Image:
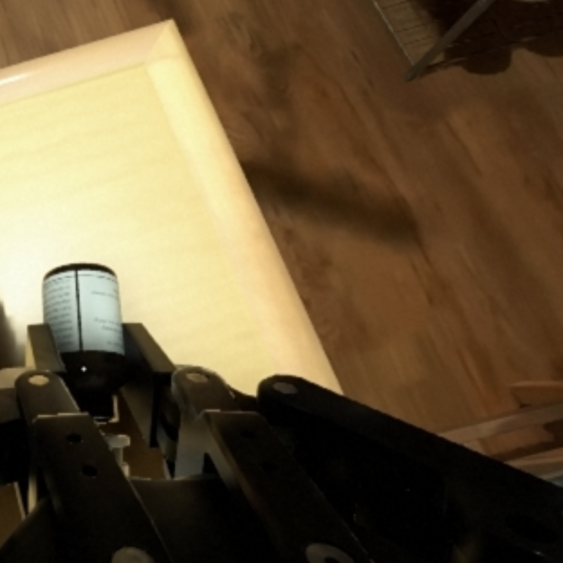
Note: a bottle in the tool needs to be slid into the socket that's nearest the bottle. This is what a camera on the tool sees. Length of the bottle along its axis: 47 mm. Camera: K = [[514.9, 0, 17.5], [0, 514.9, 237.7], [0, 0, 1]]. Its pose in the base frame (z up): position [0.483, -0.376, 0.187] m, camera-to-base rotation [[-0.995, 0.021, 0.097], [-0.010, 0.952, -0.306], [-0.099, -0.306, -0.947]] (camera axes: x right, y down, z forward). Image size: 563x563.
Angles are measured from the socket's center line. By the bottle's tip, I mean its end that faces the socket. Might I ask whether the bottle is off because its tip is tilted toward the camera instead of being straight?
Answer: Yes
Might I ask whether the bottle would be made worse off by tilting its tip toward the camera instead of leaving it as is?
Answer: Yes
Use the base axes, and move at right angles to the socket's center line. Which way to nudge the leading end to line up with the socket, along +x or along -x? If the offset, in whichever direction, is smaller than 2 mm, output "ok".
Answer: ok
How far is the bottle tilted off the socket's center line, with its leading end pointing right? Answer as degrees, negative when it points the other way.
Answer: 2
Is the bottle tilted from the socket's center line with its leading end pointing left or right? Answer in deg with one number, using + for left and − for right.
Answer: -2
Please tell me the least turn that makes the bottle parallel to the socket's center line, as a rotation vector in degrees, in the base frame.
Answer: [-8, 0, -2]
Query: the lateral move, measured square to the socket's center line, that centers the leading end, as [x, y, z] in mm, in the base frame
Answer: [-0.1, 0.0, -6.9]
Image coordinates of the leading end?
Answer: x=88, y=420
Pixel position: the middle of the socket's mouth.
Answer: x=88, y=435
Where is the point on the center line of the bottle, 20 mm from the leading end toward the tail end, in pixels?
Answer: x=84, y=354
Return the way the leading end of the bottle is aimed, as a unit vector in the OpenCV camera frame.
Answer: [0.01, 0.90, -0.44]
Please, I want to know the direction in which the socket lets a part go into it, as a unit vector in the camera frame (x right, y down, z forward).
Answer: [-0.01, 0.95, -0.31]
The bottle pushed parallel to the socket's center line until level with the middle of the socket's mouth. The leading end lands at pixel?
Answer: x=89, y=436
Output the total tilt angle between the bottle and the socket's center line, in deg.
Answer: 8 deg
